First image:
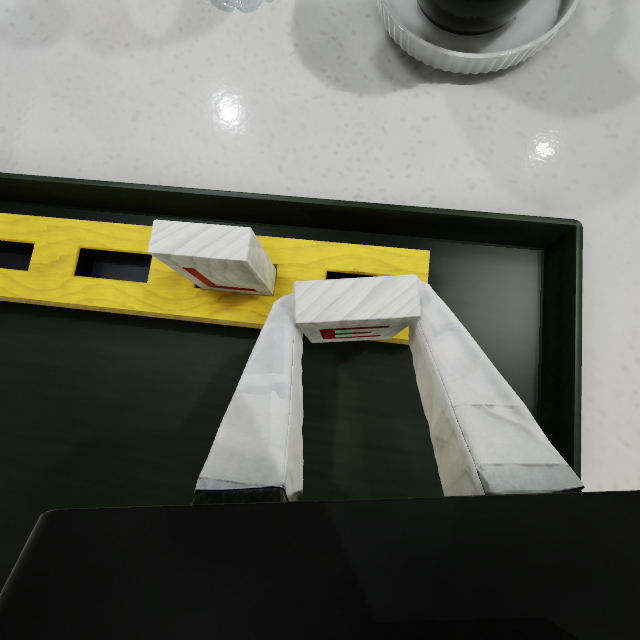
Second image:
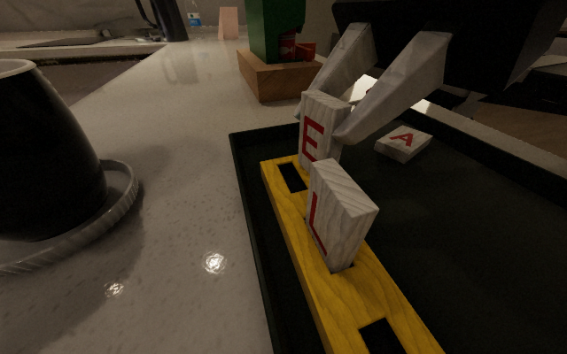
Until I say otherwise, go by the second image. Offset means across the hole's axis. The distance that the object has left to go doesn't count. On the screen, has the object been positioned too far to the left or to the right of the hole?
It has been positioned too far to the right.

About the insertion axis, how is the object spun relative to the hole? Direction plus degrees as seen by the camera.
CCW 9°

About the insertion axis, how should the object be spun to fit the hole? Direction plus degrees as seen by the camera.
CW 9°

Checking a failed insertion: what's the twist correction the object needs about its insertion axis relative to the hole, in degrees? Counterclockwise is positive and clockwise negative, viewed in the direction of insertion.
-9°

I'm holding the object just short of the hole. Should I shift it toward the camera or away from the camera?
I should shift it toward the camera.

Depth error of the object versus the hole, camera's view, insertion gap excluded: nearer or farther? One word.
farther
